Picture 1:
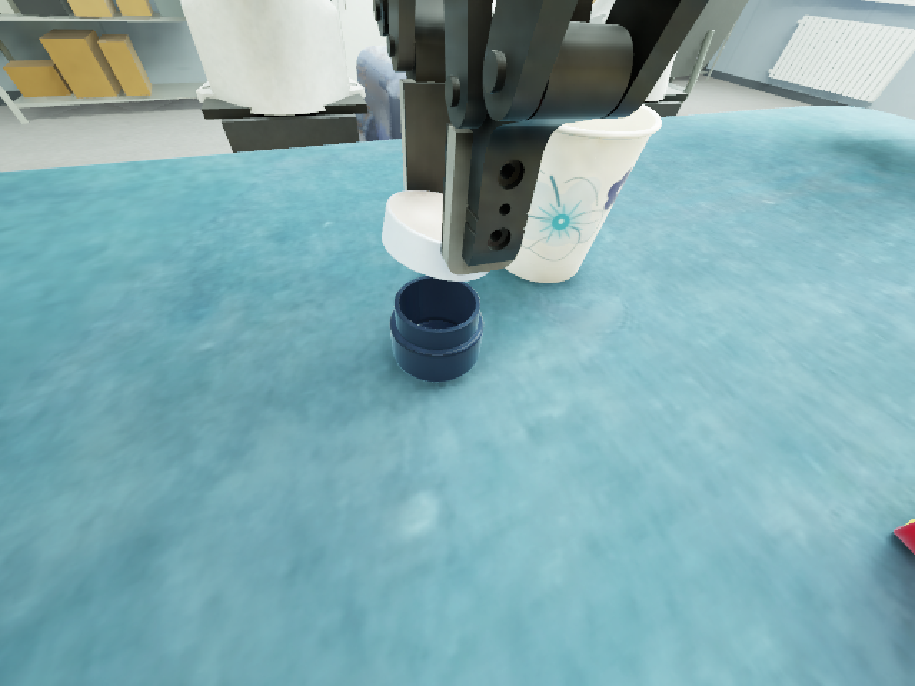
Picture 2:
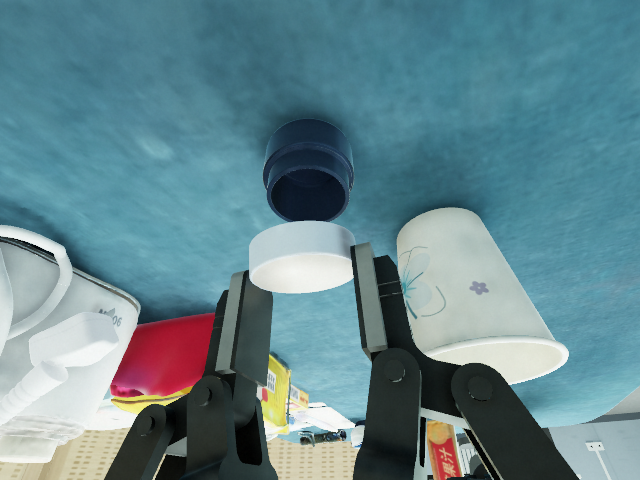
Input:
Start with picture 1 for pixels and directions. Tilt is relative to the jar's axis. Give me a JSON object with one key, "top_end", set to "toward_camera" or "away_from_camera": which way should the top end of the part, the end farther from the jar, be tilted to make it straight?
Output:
{"top_end": "toward_camera"}
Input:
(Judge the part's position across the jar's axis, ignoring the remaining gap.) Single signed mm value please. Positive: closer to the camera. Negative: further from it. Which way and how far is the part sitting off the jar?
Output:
2
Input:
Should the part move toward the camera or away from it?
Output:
away
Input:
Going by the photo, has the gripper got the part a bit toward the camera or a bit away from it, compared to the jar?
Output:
A bit toward the camera, 2 mm.
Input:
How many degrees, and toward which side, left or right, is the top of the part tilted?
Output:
13 degrees, right
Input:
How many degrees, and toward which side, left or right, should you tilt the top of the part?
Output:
13 degrees, left
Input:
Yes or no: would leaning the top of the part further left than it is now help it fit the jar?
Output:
yes
